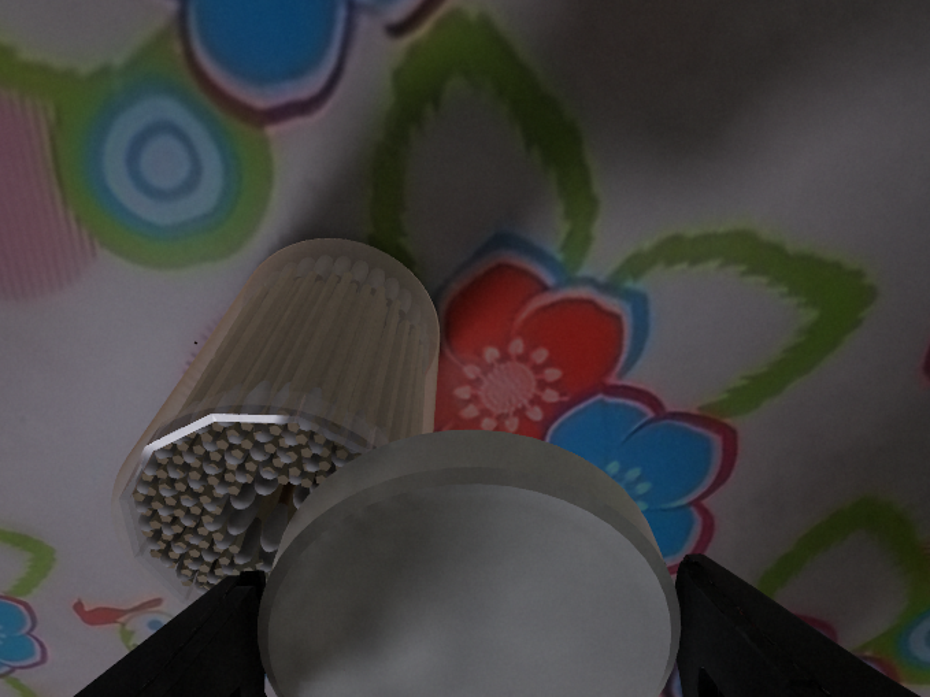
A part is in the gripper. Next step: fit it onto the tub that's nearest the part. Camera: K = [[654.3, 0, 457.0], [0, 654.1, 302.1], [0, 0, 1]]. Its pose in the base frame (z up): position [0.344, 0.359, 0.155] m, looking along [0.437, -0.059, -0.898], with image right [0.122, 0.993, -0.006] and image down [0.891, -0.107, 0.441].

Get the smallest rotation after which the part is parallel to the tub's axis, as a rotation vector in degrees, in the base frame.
[2, 5, 0]
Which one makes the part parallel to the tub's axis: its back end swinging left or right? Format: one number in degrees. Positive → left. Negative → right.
0
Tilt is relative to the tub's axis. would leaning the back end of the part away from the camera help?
yes
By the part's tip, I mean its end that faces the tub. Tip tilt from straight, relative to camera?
5° away from the camera.
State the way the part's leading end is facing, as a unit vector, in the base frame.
[0.09, -0.03, -1.00]
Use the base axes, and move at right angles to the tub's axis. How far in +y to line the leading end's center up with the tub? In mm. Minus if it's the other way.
-34.5
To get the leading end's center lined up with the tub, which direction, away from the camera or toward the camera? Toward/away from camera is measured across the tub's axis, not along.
away
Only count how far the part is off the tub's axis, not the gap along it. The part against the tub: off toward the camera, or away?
toward the camera
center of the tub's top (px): [270, 533]
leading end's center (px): [469, 596]
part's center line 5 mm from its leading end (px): [470, 625]
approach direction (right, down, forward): [0.01, -0.44, 0.90]
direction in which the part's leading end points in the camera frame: [-0.02, -0.36, 0.93]
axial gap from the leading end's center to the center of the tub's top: 18.0 mm
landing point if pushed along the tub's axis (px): [468, 505]
